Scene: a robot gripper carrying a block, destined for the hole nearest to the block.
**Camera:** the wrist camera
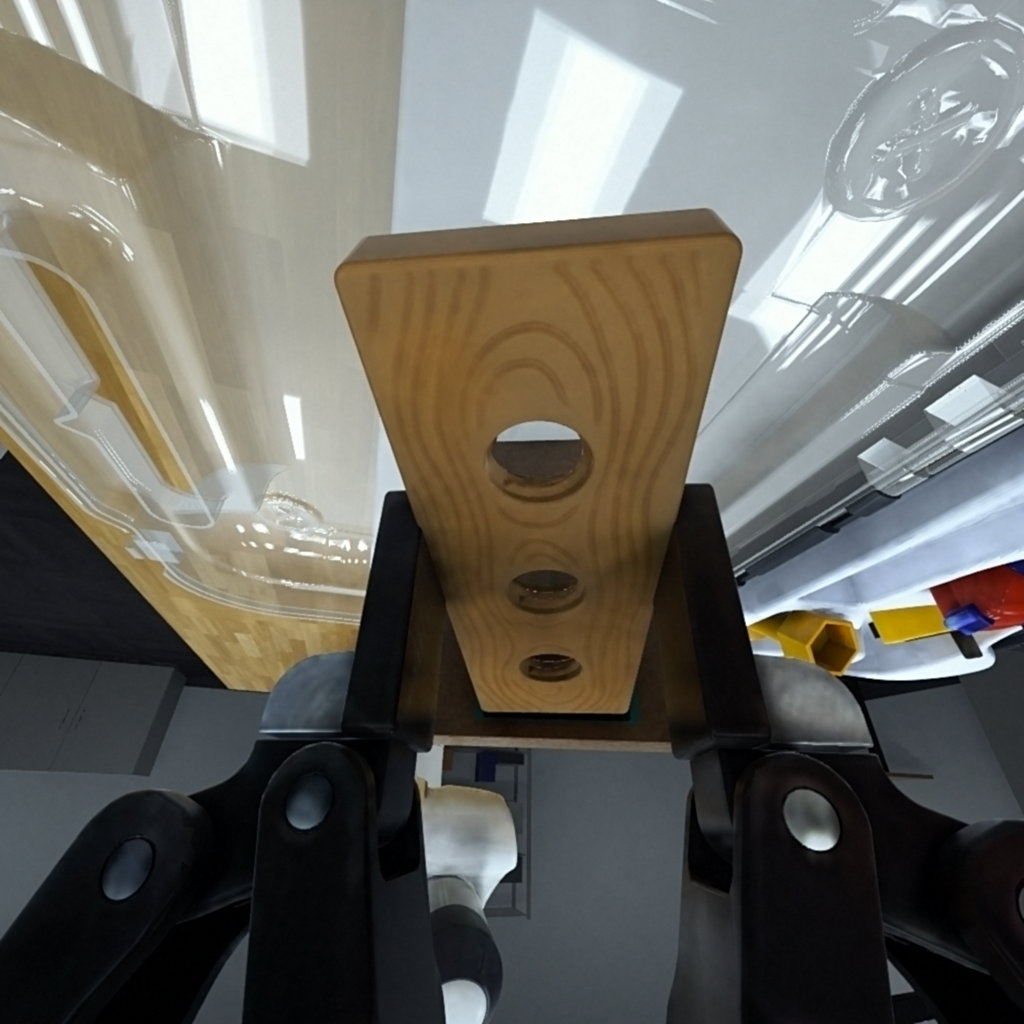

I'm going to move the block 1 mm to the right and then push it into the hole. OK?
No. Swing the block's tail end 11 degrees toward the bottom of the picture, pivoting on its leading end. Then make that move, and push it straight in.
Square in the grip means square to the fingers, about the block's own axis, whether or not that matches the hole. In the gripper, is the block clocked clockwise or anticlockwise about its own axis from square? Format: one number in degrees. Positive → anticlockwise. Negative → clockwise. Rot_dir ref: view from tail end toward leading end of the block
0
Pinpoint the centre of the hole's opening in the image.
(555, 698)
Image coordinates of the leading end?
(553, 696)
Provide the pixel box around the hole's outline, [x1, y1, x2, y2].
[482, 677, 631, 721]
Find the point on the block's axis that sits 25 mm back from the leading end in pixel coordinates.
(551, 654)
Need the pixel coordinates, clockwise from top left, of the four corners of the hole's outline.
(484, 677), (627, 680), (631, 721), (482, 717)
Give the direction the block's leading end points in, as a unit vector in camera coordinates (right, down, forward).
[0.09, 0.69, 0.72]
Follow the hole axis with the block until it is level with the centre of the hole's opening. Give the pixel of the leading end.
(553, 697)
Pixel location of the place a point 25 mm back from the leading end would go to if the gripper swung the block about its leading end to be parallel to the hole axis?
(552, 674)
